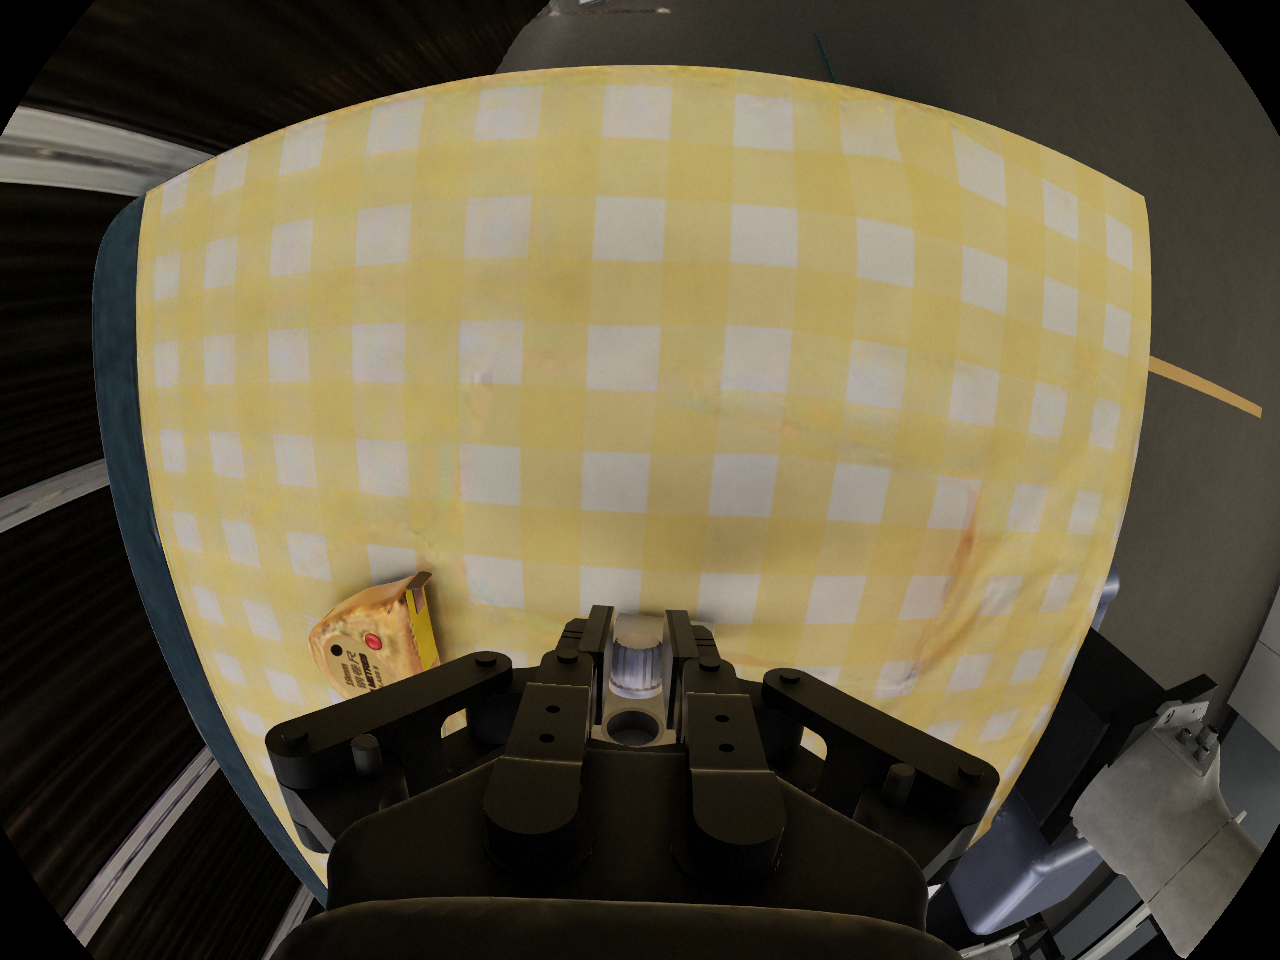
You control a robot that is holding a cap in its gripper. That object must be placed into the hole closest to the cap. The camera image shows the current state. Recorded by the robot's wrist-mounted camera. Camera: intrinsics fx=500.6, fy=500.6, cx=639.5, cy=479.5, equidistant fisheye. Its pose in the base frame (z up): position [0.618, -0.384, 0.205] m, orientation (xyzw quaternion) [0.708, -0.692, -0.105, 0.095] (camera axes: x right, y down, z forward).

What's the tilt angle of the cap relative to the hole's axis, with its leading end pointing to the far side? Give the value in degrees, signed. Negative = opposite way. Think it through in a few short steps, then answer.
Leading end at [635, 686]
10 mm back along its center line: [637, 659]
If it were straight, that would be at [636, 662]
The difference has a component of 4.3 px to the far side
At about 1.88 px/mm, that's 4.3 / 1.88 = 2.3 mm
Its tail end leans asin(2.3 / 10) = 13° that way, so its leading end points to the near side
=> -13
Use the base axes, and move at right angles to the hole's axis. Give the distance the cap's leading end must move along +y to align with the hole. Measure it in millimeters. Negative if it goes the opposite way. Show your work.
Move right ≈ -0.3 mm, along [-0.02, -1.00, 0.00]
Move to the far side ≈ 0.4 mm, along [0.00, 0.00, -1.00]
y: -0.3 × -1.0 + 0.4 × 0.0 = 0.3 mm
=> +0.3
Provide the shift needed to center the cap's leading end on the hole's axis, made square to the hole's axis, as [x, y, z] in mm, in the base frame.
[0.0, 0.3, -0.4]
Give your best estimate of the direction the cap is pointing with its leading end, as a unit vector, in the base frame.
[-0.97, 0.03, 0.23]
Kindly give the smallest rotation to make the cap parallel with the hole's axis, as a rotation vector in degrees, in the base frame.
[0, -13, 1]
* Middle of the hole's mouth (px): [632, 727]
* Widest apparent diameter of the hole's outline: 52 px
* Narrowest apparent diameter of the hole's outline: 35 px
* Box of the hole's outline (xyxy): [606, 710, 659, 746]
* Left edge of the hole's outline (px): [606, 726]
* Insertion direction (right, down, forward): [-0.04, 0.96, 0.28]
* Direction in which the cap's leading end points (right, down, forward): [-0.05, 1.00, 0.05]
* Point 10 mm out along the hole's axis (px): [633, 707]
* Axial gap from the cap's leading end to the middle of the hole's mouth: 19.4 mm
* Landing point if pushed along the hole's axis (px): [633, 728]
